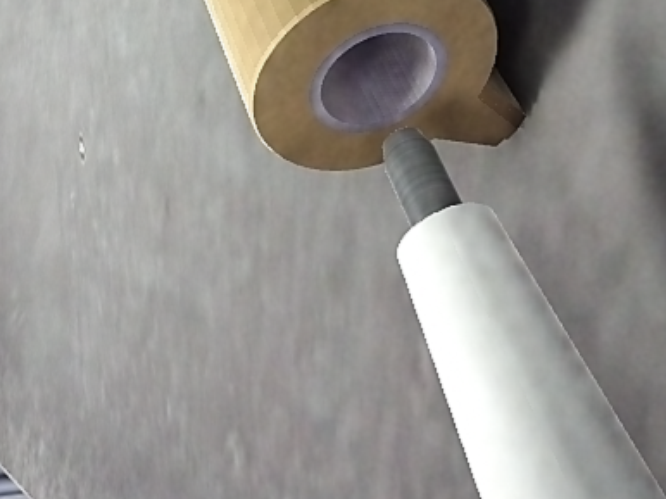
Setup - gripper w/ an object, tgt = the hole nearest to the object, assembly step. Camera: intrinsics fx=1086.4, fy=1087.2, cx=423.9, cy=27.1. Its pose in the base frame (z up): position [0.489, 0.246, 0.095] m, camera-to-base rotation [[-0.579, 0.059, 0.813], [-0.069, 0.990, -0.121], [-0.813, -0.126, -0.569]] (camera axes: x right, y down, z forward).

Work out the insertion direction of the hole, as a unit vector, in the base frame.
[0.73, -0.68, 0.00]

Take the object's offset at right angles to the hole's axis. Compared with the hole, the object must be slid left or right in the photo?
Right

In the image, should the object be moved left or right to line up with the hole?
Right

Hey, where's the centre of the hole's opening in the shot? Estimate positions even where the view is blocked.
(379, 79)

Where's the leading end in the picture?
(400, 138)

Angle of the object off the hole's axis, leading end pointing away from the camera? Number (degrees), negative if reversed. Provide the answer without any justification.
-6

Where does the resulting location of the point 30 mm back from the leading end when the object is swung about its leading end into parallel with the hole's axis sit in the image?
(517, 366)

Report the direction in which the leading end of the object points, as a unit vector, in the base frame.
[0.66, -0.75, 0.05]

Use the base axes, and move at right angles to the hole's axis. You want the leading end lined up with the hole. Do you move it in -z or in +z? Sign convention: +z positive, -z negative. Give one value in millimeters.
-1.0

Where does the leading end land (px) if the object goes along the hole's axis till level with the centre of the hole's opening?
(371, 81)

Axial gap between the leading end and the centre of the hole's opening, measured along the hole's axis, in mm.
9.6 mm

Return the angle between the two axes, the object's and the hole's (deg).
6 degrees
